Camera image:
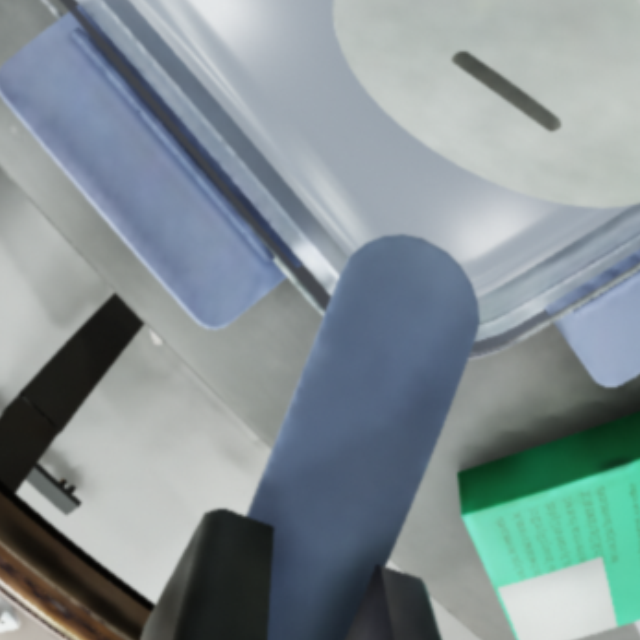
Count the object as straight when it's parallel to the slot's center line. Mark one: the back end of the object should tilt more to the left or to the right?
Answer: left
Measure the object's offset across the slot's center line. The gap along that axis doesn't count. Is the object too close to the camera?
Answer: Yes.
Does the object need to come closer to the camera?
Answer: No.
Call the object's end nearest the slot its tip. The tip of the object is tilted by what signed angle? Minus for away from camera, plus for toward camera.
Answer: -8.7°
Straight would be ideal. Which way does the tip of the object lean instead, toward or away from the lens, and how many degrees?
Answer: Away from the lens, 8.7°
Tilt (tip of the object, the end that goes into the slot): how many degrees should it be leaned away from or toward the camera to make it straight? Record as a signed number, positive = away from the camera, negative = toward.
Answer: -8.7°
